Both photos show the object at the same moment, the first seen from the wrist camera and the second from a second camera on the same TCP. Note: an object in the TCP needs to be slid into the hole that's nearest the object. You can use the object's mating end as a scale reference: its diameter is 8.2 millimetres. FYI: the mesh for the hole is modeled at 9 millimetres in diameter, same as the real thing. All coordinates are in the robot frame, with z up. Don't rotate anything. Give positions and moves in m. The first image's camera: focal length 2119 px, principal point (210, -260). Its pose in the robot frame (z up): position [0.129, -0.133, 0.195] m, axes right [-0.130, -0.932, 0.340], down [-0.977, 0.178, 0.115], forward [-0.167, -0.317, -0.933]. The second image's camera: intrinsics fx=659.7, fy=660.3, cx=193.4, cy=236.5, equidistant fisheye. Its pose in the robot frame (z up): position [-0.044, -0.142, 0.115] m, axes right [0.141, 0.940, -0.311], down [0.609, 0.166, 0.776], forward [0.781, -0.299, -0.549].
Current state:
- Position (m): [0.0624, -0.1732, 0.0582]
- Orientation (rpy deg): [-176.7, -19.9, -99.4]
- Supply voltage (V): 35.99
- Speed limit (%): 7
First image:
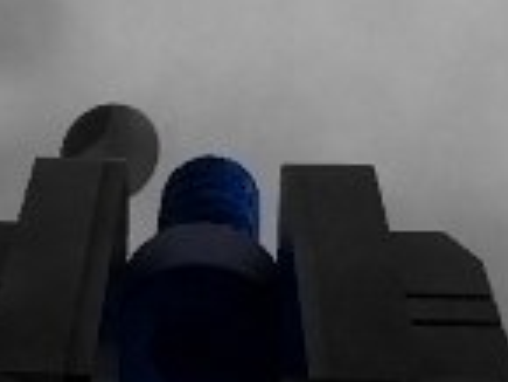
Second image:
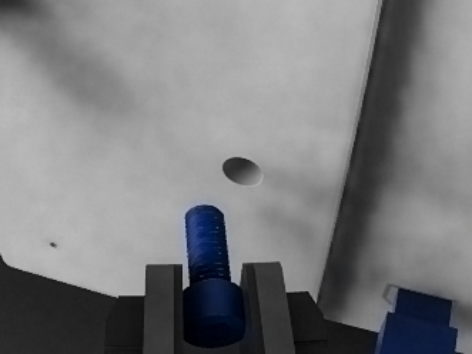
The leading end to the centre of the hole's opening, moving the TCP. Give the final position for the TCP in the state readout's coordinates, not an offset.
[0.0631, -0.1689, 0.0438]
